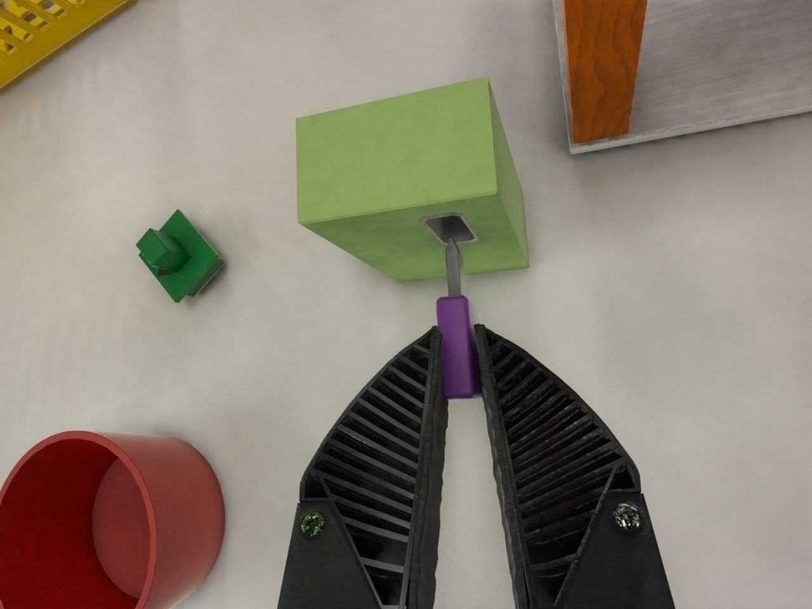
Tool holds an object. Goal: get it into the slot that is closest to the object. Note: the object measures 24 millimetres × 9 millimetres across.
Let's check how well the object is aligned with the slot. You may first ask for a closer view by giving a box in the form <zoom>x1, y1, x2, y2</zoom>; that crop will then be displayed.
<zoom>300, 120, 600, 420</zoom>
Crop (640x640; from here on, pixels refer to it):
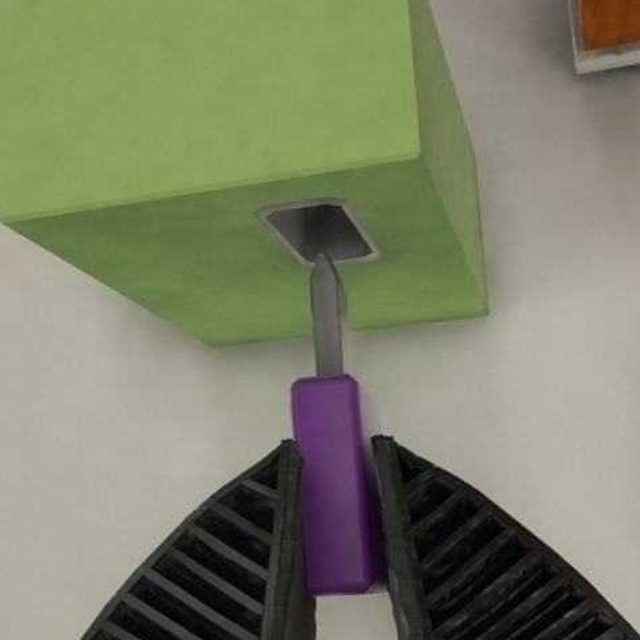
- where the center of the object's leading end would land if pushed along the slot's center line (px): [325, 247]
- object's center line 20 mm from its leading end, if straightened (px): [336, 404]

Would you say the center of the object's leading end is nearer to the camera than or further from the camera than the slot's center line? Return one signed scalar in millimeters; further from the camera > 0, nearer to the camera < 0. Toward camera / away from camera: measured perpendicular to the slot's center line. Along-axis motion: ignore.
5.6
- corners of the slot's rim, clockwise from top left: [261, 213], [338, 202], [375, 255], [309, 264]
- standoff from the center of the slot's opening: 1.6 mm

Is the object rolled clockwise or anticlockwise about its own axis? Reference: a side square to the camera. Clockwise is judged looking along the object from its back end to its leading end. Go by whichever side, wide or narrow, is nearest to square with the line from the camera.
anticlockwise
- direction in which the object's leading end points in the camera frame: [-0.06, -0.98, 0.17]

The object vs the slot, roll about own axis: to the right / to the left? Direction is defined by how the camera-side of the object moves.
right
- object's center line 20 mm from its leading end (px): [337, 404]
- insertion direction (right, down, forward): [-0.05, -0.98, 0.17]

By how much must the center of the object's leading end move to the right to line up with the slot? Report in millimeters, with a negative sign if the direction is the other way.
-0.3
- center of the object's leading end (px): [326, 258]

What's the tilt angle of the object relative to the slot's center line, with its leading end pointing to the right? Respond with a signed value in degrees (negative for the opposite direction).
0

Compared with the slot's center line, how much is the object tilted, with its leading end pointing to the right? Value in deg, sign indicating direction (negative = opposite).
0

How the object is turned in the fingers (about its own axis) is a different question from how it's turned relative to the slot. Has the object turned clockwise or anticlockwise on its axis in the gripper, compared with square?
anticlockwise
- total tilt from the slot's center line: 0 degrees
